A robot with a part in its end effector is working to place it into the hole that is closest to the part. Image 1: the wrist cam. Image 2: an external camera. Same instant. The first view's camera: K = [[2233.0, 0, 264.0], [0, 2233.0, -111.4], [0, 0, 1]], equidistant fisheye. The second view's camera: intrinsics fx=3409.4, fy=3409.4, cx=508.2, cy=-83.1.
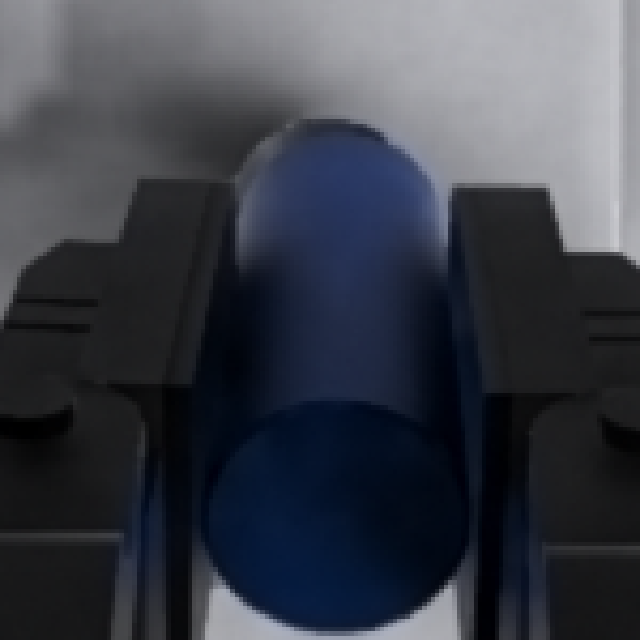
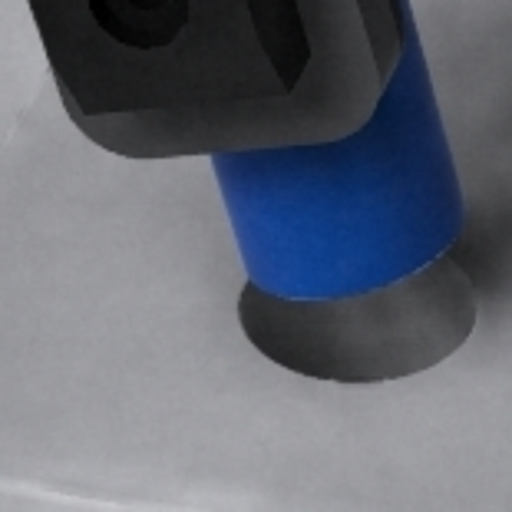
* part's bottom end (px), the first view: (341, 227)
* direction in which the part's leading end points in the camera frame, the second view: [0.23, 0.88, 0.41]
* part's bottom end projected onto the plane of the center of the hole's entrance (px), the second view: (356, 310)
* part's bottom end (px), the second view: (356, 241)
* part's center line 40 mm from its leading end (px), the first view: (337, 455)
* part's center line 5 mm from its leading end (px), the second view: (338, 180)
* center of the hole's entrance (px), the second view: (358, 304)

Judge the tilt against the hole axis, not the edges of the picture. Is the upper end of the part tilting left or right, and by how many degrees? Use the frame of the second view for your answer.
Left, 15 degrees

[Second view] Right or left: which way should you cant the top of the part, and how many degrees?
Right, 15 degrees
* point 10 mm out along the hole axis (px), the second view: (358, 191)
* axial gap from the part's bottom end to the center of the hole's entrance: 6.2 mm
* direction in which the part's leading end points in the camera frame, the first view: [0.04, -0.22, 0.98]
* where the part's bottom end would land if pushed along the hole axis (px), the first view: (337, 220)
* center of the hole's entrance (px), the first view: (328, 220)

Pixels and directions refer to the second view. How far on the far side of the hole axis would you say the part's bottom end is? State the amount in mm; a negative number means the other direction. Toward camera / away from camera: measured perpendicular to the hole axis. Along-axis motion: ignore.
-0.7

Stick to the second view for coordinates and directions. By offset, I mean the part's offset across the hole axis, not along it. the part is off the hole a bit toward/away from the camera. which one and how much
toward, 0.7 mm

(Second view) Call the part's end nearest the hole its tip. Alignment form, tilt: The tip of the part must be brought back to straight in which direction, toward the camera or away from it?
The tip must be brought back 8° away from the camera.

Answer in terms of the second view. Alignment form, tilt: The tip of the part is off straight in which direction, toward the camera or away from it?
The tip is off straight by 8° toward the camera.

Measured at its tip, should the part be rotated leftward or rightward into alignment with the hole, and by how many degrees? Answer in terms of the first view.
Leftward, 4°
